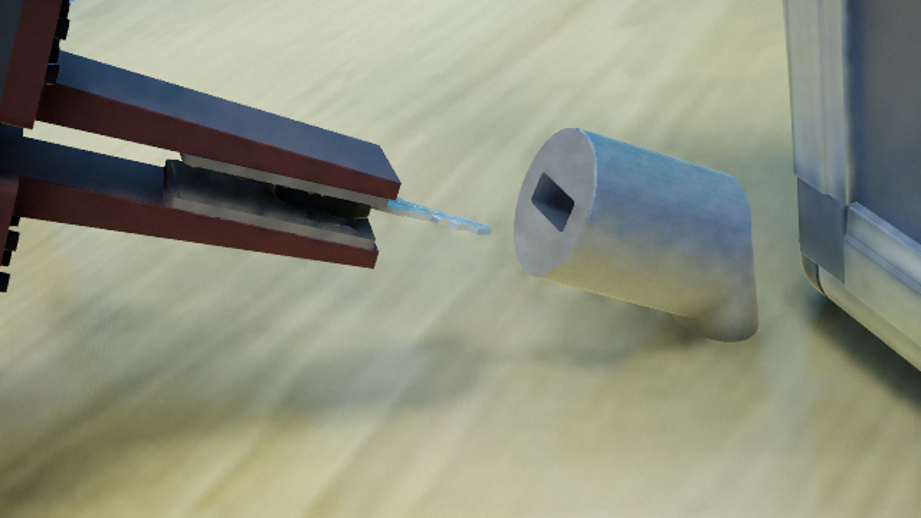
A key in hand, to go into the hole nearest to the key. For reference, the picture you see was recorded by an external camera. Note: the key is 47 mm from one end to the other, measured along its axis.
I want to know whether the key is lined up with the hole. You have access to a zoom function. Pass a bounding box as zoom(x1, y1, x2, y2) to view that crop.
zoom(380, 70, 690, 380)
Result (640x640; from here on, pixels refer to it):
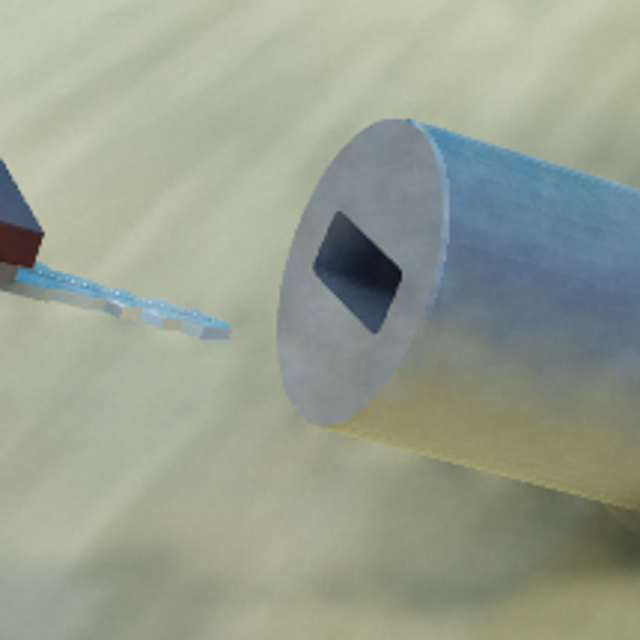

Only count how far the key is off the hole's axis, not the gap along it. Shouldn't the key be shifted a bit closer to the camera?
Yes

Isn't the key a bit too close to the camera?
No

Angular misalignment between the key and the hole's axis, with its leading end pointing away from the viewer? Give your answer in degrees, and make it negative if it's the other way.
-15

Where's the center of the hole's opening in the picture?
(356, 271)

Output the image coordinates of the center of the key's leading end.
(229, 333)

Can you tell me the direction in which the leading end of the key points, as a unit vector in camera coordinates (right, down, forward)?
[0.95, 0.25, 0.17]

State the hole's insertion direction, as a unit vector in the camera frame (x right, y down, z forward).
[0.88, 0.23, 0.42]

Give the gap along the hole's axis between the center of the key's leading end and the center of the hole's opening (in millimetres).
8.7

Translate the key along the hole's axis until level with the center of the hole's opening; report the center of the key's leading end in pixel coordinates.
(307, 354)

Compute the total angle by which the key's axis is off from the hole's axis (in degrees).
15
